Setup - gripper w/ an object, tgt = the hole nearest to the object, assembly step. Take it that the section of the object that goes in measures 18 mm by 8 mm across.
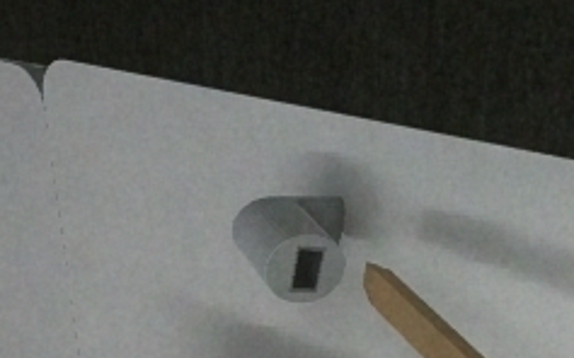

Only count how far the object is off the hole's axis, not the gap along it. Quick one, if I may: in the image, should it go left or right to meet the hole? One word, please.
left
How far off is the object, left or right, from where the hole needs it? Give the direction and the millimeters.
19.5 mm right
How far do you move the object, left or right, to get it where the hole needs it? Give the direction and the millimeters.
19.5 mm left
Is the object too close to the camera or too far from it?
Too far
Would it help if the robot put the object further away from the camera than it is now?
No
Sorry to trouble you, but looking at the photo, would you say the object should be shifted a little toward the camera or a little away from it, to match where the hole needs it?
toward
